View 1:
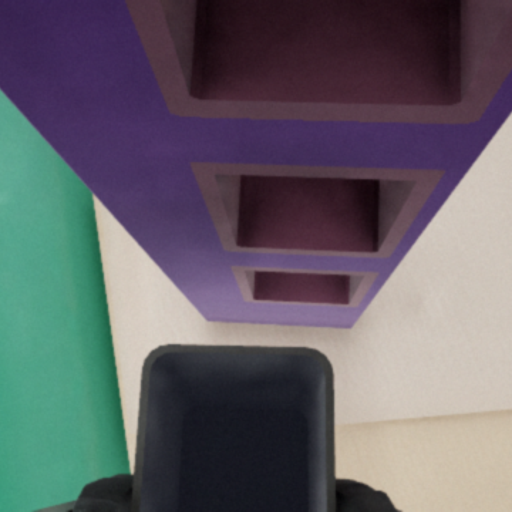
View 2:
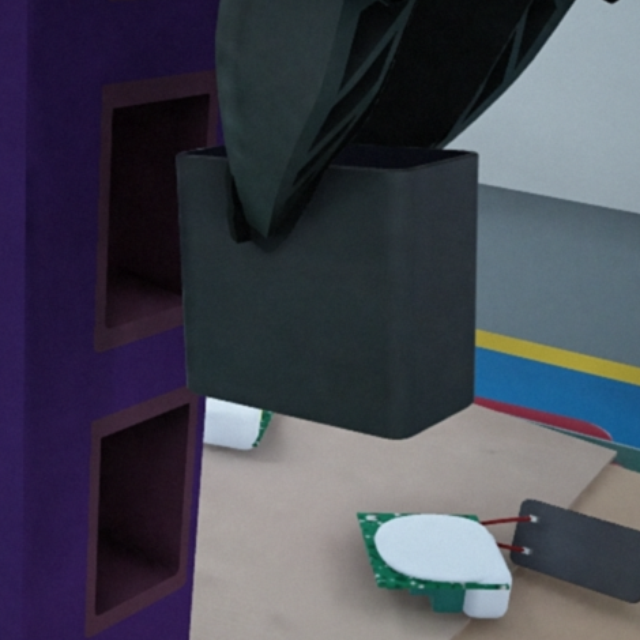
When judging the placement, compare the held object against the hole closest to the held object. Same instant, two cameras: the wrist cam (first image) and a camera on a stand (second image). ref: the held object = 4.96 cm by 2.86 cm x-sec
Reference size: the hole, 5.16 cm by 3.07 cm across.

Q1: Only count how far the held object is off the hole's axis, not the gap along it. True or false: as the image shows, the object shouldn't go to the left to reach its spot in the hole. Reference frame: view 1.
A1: True
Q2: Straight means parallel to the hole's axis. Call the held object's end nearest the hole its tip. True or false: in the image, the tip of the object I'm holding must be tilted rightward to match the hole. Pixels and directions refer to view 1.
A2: True
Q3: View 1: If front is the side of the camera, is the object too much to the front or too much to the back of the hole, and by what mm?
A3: Too much to the back, 2.0 mm.
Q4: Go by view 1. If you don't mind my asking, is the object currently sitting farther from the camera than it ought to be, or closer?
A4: farther
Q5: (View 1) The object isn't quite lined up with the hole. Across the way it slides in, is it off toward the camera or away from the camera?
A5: away
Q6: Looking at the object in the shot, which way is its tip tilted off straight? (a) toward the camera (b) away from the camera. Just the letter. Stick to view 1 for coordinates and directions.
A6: b
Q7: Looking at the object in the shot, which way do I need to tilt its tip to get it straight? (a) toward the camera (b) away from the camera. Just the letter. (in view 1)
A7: a
